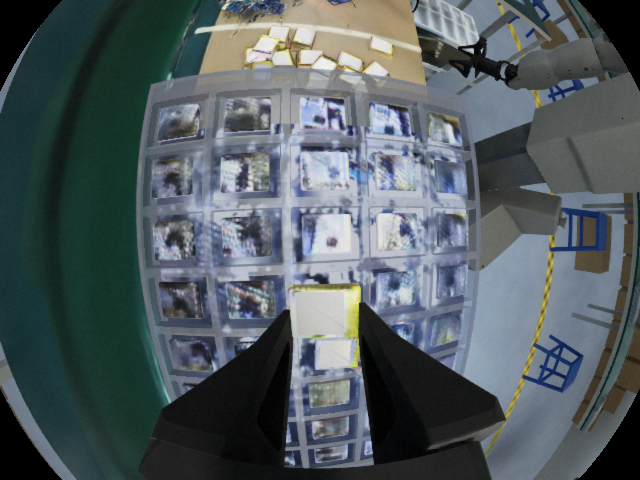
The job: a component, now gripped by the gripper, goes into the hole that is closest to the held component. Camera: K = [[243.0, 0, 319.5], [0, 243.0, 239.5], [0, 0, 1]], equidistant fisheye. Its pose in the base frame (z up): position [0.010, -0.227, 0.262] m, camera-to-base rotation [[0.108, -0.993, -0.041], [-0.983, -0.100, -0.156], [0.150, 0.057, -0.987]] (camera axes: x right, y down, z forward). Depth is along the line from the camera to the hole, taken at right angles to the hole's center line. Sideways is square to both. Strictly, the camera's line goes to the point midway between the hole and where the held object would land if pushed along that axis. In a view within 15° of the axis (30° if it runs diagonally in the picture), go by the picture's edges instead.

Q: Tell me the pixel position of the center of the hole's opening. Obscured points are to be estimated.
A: (329,298)
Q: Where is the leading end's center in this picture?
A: (324,309)
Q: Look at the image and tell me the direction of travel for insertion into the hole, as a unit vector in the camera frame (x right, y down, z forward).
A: [-0.15, -0.06, 0.99]
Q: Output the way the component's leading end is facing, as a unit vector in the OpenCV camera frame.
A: [0.02, -0.14, 0.99]
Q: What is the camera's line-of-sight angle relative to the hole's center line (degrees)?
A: 20 degrees
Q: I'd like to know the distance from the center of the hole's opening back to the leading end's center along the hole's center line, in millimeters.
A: 45.5 mm
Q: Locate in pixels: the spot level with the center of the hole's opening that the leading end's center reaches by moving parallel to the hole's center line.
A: (312,286)
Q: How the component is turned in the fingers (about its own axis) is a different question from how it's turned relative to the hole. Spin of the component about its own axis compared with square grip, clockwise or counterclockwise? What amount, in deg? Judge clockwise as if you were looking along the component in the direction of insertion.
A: Clockwise, 1 degree
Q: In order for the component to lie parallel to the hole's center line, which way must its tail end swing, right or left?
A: Right
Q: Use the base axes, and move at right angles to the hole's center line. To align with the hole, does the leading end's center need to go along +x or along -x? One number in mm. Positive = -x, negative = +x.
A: 7.8
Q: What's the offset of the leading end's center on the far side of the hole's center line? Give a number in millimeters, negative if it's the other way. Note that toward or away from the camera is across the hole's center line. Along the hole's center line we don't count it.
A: -13.3
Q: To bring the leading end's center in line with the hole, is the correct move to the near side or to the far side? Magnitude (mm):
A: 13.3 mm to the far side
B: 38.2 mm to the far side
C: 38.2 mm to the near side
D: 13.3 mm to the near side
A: A
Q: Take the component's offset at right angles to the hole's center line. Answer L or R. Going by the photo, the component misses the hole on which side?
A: L
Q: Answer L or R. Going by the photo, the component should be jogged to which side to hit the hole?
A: R
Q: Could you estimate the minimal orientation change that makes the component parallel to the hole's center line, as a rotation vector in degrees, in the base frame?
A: [9, 6, 0]
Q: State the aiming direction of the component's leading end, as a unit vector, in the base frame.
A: [0.11, -0.16, -0.98]
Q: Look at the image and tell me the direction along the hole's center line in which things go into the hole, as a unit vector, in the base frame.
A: [0.00, 0.00, -1.00]
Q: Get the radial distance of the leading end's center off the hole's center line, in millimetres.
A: 14.4 mm
